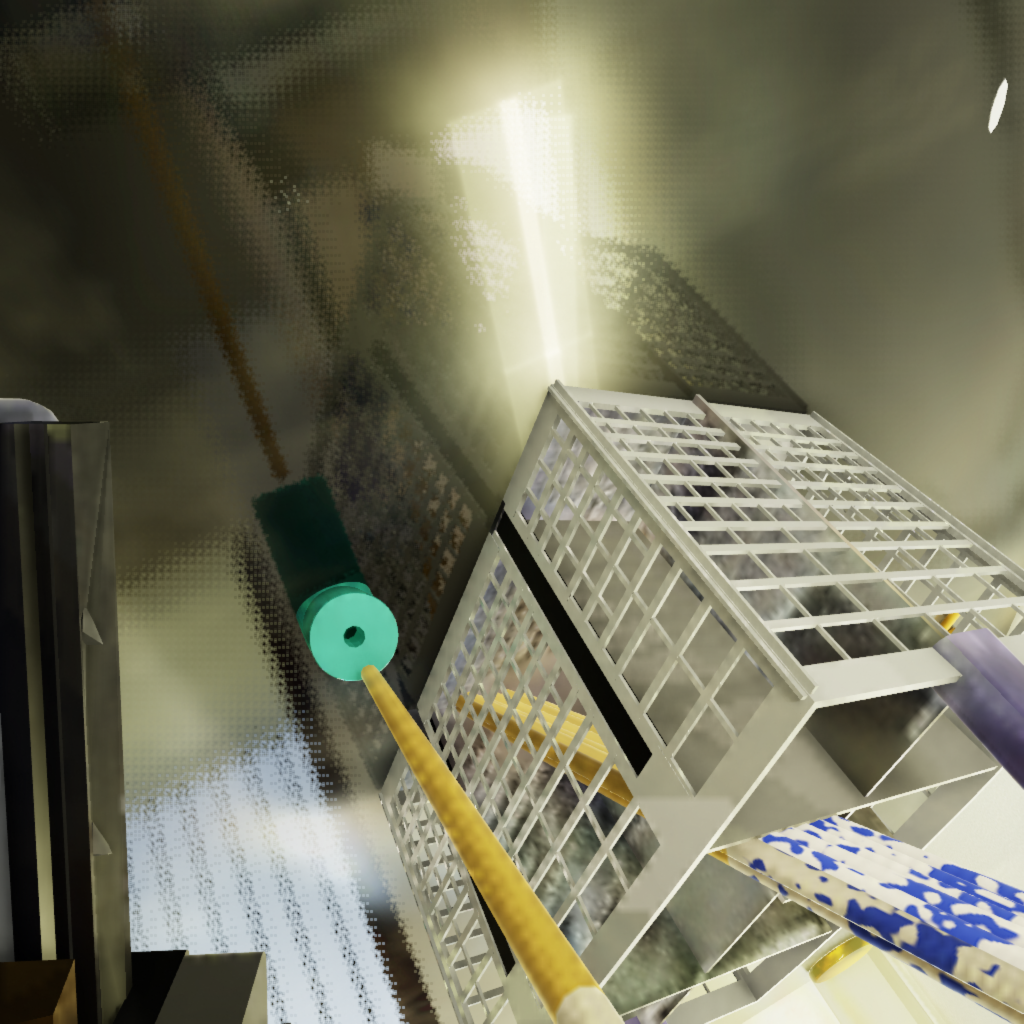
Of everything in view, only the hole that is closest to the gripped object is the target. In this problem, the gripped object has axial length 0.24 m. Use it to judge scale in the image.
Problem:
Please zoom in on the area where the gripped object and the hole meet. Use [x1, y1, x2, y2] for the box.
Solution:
[290, 610, 440, 760]
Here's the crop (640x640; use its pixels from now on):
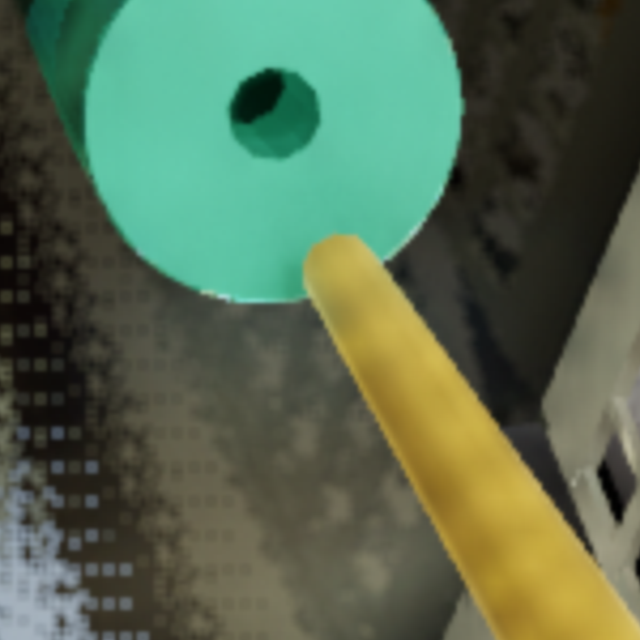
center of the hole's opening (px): (274, 114)
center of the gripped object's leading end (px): (336, 264)
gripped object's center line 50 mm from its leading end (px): (507, 538)
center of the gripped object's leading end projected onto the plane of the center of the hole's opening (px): (329, 256)
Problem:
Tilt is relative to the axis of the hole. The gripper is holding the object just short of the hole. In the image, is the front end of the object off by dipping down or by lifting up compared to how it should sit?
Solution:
up
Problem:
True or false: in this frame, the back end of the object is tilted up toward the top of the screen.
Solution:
False
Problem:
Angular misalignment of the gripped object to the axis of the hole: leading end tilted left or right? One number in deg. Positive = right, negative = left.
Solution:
-4
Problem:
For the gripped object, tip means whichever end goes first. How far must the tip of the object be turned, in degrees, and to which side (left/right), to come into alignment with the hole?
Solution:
4 degrees, right
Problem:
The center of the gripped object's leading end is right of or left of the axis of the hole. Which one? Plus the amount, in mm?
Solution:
right, 4 mm
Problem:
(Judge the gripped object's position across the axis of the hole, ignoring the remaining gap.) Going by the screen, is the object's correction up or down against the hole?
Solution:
The correction is up on the screen.
